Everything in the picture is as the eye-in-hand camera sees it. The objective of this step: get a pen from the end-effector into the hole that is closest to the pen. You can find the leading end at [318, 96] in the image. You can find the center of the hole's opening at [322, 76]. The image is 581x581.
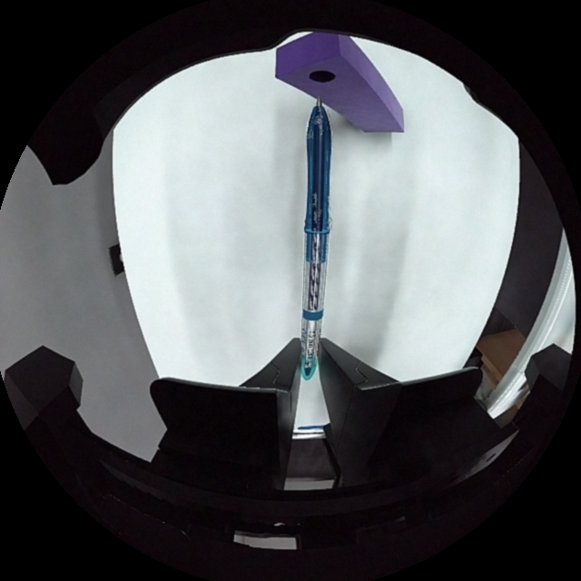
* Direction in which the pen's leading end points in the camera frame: [0.00, -0.89, -0.45]
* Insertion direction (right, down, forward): [0.01, -0.90, -0.44]
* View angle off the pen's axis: 63°
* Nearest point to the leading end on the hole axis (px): [323, 100]
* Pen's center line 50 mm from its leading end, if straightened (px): [317, 218]
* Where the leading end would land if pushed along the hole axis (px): [318, 71]

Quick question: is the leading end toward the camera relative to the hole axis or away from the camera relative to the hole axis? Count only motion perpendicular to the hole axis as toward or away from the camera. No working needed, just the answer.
Toward

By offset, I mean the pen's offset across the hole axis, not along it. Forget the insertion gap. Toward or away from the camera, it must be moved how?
Away from the camera

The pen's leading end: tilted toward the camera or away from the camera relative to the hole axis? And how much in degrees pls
Toward, 1°

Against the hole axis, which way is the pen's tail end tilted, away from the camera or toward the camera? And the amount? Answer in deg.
Away, 1°

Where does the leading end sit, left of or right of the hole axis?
Left
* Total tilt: 1°
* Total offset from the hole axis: 4.7 mm
